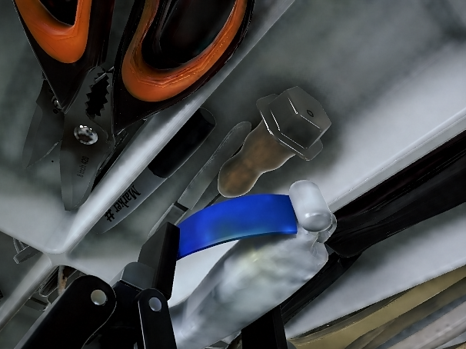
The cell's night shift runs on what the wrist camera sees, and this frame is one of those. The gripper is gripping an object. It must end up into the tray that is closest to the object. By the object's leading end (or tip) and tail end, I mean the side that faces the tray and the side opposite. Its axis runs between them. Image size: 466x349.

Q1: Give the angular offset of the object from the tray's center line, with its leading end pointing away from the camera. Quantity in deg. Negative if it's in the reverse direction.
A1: 7
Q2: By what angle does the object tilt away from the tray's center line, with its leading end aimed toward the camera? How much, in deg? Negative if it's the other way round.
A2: -7
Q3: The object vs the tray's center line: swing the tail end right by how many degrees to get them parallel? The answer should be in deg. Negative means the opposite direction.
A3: -6
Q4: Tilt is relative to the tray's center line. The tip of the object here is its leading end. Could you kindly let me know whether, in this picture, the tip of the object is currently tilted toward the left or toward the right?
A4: The tip is tilted toward the left.
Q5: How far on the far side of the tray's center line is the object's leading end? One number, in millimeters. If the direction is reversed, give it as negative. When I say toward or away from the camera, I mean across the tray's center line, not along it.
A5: 21
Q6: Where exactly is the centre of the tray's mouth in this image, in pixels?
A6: (232, 189)
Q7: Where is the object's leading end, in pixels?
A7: (205, 267)
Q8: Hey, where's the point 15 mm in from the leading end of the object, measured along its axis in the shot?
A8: (204, 291)
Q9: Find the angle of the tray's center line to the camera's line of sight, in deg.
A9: 39°
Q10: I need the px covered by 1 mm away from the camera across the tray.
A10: 1.4
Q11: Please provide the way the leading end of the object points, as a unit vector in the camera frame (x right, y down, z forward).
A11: [-0.02, -0.53, 0.85]
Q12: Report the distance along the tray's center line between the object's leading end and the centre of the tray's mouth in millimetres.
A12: 39 mm
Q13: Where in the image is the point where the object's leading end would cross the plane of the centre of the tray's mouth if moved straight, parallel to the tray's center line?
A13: (212, 214)
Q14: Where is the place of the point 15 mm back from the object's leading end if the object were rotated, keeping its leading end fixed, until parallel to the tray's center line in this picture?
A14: (201, 293)
